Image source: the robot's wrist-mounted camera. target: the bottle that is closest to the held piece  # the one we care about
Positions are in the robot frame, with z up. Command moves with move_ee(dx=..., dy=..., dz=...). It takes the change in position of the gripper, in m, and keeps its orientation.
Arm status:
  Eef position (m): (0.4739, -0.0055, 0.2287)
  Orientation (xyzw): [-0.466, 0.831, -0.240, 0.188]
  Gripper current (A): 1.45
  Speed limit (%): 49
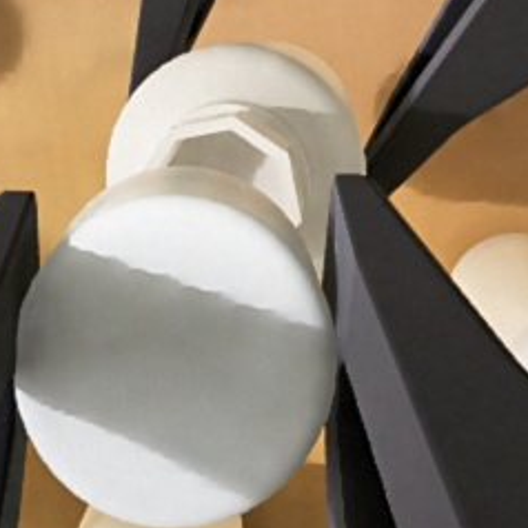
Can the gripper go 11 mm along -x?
move_ee(dx=-0.0110, dy=0.0000, dz=0.0000)
